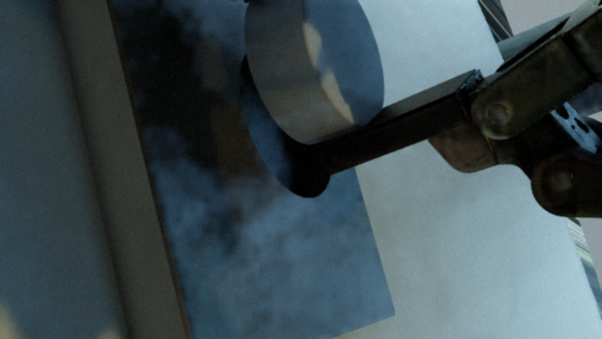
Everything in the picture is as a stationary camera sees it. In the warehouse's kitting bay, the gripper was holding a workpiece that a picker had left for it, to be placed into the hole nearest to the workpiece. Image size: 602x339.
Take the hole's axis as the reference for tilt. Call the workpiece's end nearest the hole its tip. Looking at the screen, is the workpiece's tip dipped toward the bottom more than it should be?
No
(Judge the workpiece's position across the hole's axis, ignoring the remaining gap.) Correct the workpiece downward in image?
Yes
